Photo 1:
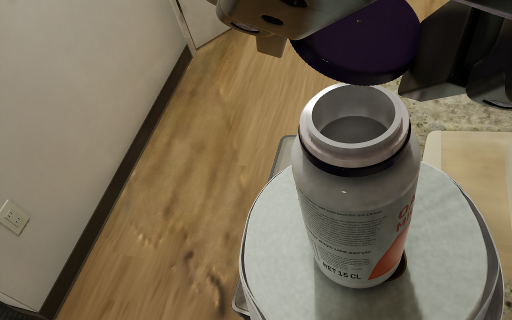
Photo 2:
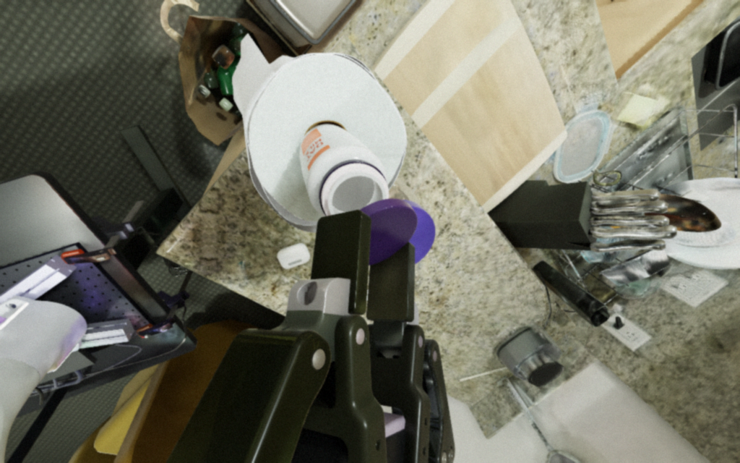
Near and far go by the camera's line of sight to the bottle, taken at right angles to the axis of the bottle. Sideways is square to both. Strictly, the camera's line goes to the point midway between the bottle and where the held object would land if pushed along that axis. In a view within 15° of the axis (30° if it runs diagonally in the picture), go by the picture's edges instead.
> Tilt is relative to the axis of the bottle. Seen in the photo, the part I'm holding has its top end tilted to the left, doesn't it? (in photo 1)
No
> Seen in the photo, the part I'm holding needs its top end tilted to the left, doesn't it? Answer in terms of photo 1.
Yes
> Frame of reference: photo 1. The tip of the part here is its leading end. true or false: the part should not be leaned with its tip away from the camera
true
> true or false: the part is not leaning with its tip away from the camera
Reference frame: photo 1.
false
